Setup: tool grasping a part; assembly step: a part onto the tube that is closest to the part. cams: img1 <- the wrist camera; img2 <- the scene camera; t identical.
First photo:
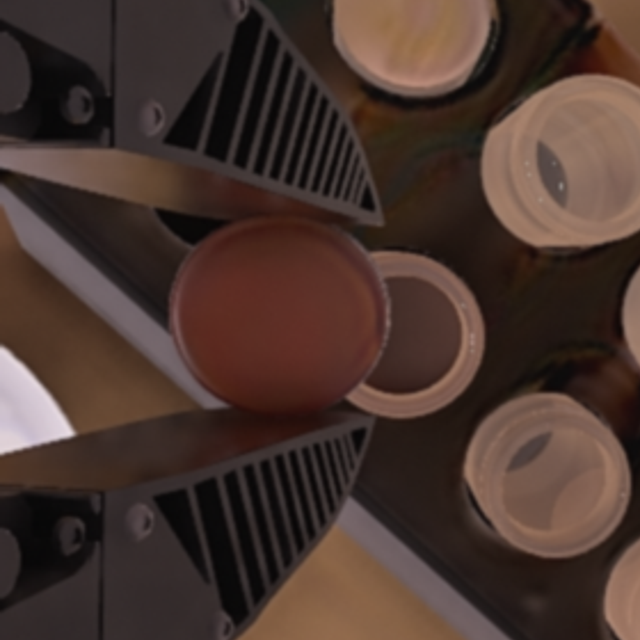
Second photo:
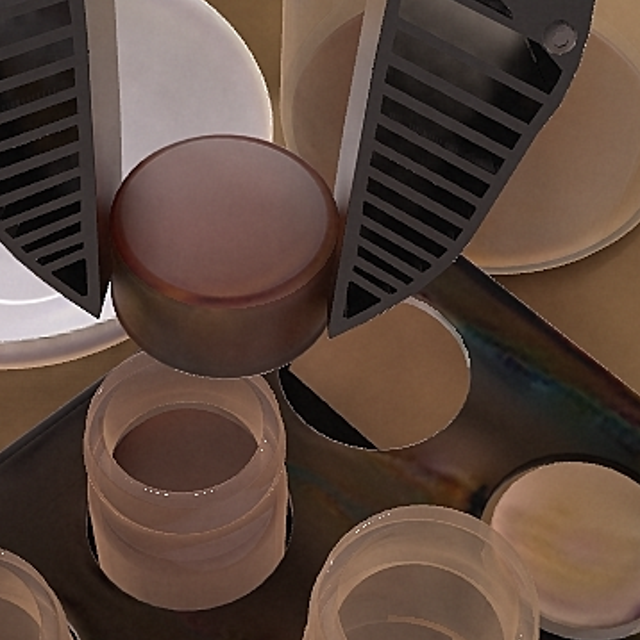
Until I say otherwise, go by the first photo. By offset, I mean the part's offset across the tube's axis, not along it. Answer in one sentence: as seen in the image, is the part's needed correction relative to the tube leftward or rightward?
Its needed correction is rightward.
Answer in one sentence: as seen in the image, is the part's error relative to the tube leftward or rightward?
Its error is leftward.
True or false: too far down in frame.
False
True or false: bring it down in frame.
True
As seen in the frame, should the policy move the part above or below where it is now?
Below
